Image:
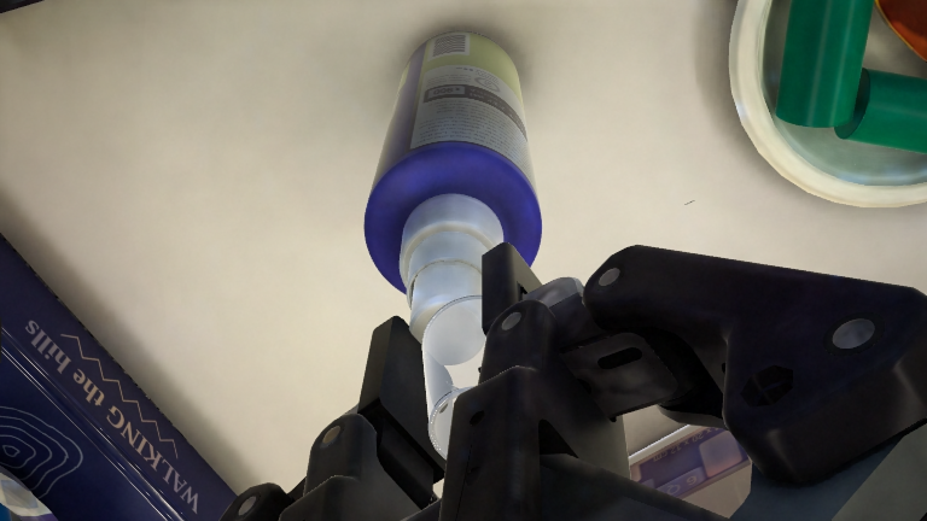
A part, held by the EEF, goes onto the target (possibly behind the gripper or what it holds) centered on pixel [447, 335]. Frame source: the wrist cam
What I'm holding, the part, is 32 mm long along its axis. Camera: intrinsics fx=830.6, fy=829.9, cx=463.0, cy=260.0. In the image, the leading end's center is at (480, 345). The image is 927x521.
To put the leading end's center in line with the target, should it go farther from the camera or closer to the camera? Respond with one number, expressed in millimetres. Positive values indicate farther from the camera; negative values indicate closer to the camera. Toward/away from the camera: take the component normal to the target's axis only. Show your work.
Leading end at (480, 345), target at (447, 335)
Gap along the axis ≈ 3.5 mm
Pushed straight on, it lands at (480, 337)
Its miss has a component of 0.9 px farther from the camera
Scale that way ≈ 3.68 px/mm
Offset = 0.9 / 3.68 = 0.2 mm
Answer: -0.2
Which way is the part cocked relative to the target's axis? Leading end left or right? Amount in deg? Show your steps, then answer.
Leading end at (480, 345)
10 mm back along its center line: (479, 369)
If it were straight, that would be at (480, 372)
The difference has a component of 1.1 px left
At about 4.73 px/mm, that's 1.1 / 4.73 = 0.2 mm
Its tail end leans asin(0.2 / 10) = 1° that way, so its leading end points right
Answer: 1° right
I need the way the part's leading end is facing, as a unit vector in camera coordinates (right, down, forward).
[0.03, -0.41, 0.91]
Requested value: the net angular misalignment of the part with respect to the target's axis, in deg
5
